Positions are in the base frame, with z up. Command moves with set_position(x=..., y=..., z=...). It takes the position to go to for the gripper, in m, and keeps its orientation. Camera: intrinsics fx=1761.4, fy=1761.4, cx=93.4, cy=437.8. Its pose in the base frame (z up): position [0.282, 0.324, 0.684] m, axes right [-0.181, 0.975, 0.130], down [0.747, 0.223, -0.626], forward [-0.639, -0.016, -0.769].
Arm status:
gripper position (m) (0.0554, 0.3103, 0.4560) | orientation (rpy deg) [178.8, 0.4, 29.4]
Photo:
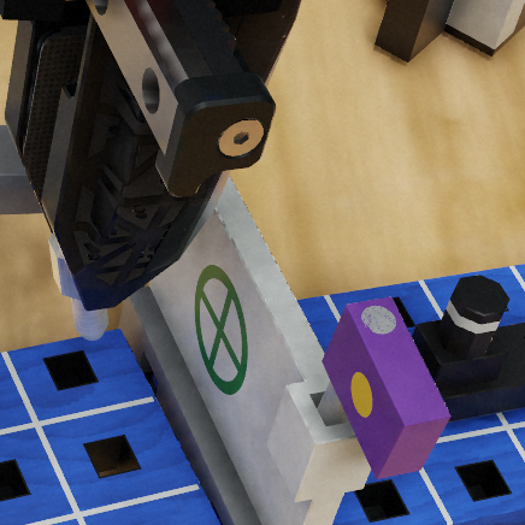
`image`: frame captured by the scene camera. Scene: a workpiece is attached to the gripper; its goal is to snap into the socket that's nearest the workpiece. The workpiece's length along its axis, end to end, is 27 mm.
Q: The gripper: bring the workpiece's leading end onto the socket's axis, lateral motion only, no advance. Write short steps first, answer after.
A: Now at (0.0554, 0.3103, 0.4560)
Move by (0.0007, -0.0028, 0.0000)
x: 0.0554 + 0.0007 = 0.0561
y: 0.3103 - 0.0028 = 0.3075
z: 0.4560 + 0.0000 = 0.4560
Answer: set_position(x=0.0561, y=0.3075, z=0.4560)
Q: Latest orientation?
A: [178.8, 0.4, 29.4]
